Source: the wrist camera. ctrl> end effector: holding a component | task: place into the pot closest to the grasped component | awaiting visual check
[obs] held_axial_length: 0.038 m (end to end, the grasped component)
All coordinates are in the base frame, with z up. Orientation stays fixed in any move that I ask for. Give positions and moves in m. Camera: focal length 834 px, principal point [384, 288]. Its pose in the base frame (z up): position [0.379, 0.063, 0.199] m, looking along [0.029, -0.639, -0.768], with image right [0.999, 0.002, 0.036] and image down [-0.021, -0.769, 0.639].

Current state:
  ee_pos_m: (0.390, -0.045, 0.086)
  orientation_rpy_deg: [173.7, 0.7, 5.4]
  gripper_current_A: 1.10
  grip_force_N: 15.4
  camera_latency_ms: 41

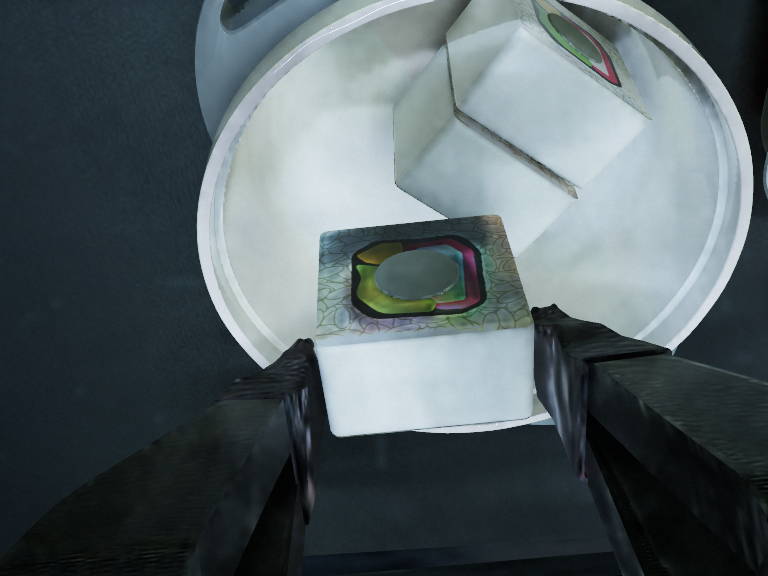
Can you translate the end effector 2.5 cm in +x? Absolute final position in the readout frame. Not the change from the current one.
(0.415, -0.045, 0.086)
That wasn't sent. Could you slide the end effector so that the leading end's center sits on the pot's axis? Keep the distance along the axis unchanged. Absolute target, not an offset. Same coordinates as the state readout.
(0.403, -0.045, 0.086)
